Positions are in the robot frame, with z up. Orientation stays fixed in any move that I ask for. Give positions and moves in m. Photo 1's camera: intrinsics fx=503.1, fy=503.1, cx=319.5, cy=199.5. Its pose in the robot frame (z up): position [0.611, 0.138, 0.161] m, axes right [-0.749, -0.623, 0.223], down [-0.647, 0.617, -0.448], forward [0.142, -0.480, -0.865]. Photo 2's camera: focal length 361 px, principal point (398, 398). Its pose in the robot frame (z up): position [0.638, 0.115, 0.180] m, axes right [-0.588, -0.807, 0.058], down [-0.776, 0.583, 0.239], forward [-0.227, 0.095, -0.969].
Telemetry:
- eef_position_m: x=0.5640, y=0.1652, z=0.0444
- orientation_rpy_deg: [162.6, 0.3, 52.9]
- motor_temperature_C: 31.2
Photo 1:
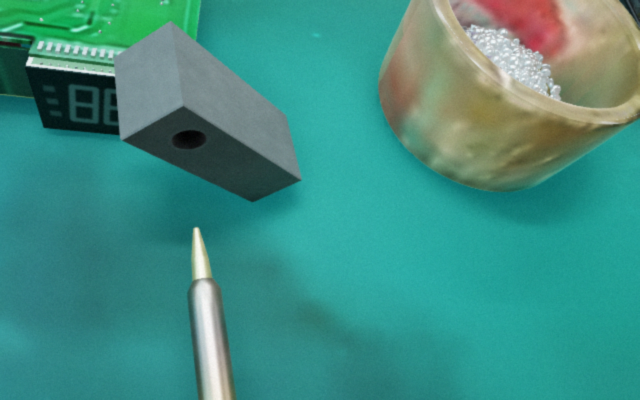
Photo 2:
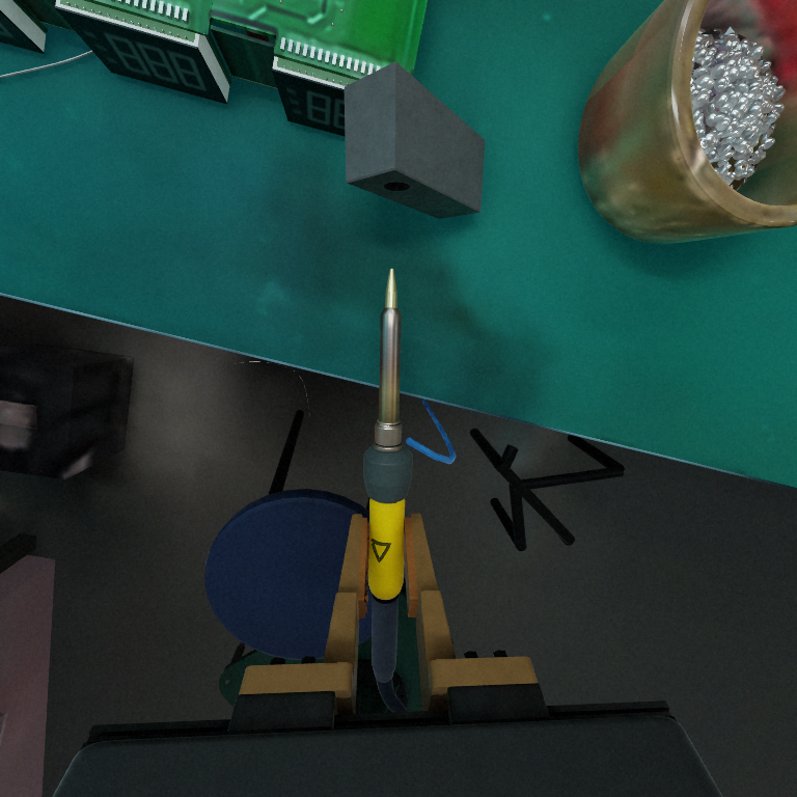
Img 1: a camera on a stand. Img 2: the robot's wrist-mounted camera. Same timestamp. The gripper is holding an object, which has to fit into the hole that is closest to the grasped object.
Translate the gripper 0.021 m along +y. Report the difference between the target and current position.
x=0.0000, y=0.0210, z=0.0000

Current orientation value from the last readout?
[162.6, 0.3, 52.9]

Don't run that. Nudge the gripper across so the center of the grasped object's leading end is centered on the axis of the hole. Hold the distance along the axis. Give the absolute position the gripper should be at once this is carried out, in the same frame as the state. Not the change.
x=0.5630, y=0.1639, z=0.0423
